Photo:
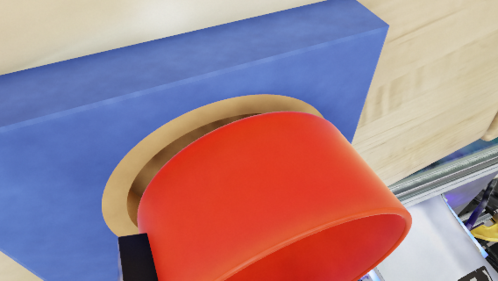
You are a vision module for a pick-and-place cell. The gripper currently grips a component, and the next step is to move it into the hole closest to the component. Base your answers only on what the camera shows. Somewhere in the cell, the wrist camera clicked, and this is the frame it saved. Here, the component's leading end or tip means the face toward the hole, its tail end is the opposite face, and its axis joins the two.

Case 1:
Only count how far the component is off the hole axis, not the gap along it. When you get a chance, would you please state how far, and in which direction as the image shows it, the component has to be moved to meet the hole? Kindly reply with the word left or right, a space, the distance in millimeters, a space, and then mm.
left 5.7 mm

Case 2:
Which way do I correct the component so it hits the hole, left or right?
left

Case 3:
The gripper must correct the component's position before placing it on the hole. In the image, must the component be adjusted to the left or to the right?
To the left

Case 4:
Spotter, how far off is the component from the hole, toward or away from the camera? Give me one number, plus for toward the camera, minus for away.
+11.6 mm

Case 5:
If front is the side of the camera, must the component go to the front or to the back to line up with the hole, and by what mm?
To the back, 11.6 mm.

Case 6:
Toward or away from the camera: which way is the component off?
Toward the camera
